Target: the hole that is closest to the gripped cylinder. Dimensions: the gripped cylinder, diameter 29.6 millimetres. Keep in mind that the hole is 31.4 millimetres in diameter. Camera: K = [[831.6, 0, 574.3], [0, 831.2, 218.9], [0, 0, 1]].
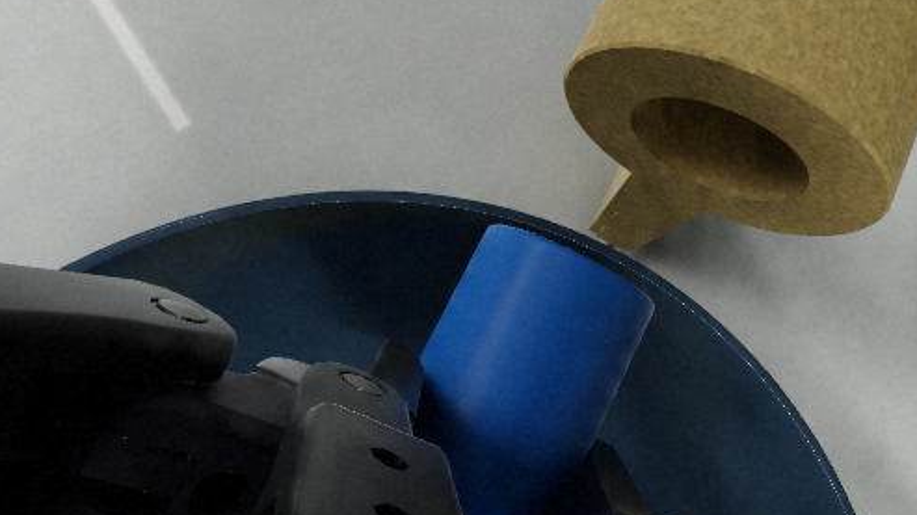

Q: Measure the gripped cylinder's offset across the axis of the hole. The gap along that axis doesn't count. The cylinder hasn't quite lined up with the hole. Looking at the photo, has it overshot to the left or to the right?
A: It has overshot to the left.
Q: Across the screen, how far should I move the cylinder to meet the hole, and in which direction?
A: 13.6 mm to the right
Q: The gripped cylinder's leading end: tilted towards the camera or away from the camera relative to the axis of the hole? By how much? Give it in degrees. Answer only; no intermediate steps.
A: Towards, 4.1 deg
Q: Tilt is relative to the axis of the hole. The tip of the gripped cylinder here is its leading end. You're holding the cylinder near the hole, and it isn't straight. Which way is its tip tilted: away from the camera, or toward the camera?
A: toward
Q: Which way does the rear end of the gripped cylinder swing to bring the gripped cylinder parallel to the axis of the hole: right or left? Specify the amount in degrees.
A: Right, 0.5 deg
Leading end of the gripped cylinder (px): (571, 266)
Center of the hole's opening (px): (716, 152)
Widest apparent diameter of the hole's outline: 191 px
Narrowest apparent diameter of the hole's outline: 79 px
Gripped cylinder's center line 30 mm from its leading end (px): (486, 441)
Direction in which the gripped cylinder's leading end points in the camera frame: [0.43, -0.88, 0.21]
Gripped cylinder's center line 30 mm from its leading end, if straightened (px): (487, 441)
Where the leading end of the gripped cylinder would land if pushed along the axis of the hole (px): (641, 123)
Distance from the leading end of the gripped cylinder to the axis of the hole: 13.7 mm
